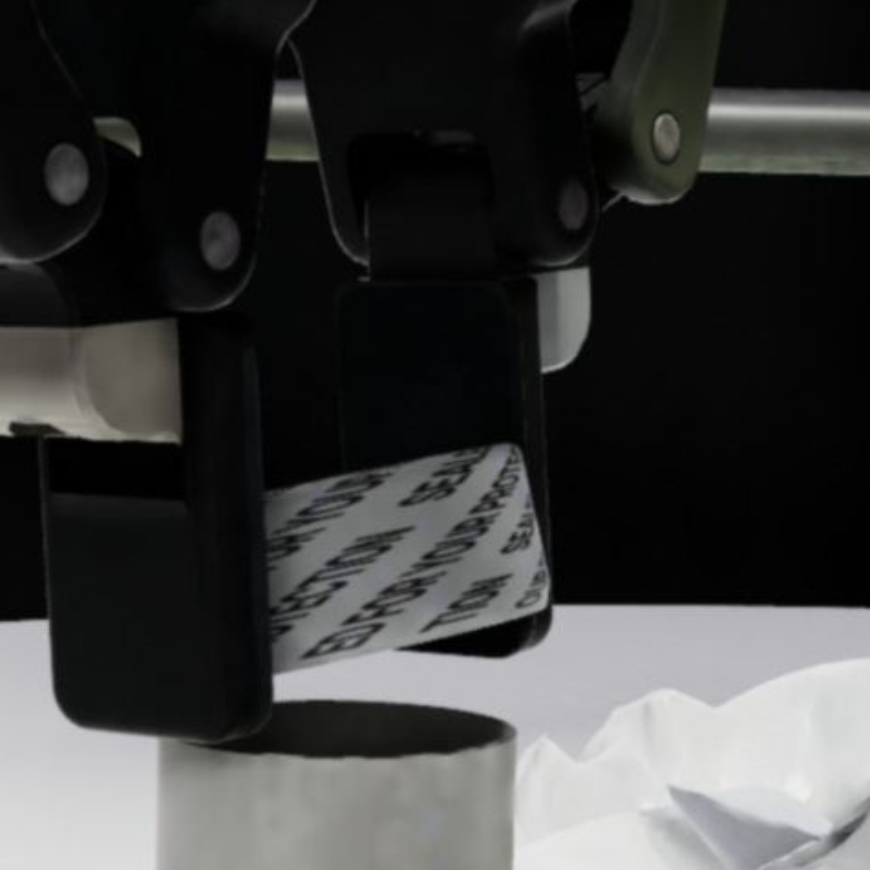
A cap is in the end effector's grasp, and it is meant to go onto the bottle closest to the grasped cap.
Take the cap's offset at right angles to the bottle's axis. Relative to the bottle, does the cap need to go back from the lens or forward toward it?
Forward toward the lens, 5.2 mm.

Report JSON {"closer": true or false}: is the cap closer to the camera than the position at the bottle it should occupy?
{"closer": false}

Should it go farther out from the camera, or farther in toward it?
Farther in toward the camera, 5.2 mm.

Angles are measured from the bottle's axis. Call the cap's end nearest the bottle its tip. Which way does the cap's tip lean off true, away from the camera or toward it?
Toward

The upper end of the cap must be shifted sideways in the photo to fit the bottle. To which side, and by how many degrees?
Right, 13.7°

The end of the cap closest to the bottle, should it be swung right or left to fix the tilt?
It should be swung left.

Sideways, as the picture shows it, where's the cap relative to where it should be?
Too far right

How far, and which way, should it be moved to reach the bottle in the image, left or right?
1.0 mm left
